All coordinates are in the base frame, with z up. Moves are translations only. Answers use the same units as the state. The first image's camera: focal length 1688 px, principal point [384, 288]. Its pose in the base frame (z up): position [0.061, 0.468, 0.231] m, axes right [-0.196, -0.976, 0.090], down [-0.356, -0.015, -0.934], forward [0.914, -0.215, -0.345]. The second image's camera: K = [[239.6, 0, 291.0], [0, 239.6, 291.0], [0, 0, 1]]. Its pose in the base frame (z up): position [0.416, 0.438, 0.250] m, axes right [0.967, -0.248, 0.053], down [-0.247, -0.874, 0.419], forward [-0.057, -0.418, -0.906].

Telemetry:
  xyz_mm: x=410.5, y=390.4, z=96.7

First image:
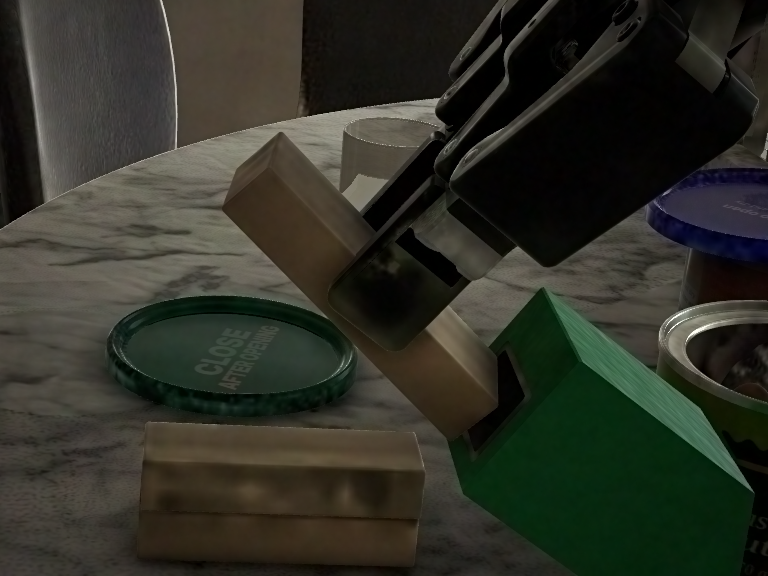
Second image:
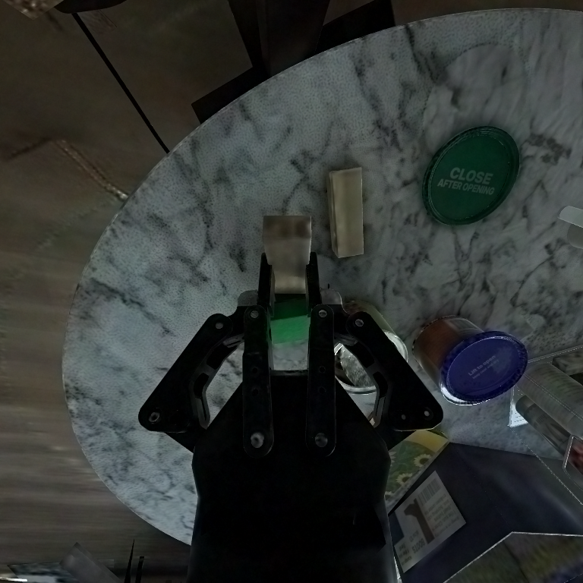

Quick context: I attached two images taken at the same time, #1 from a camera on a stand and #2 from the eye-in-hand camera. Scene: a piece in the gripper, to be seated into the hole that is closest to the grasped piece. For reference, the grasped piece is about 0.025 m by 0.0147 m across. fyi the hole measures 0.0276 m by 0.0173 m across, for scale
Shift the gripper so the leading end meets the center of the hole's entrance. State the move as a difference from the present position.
x=-2.5, y=-2.9, z=1.2
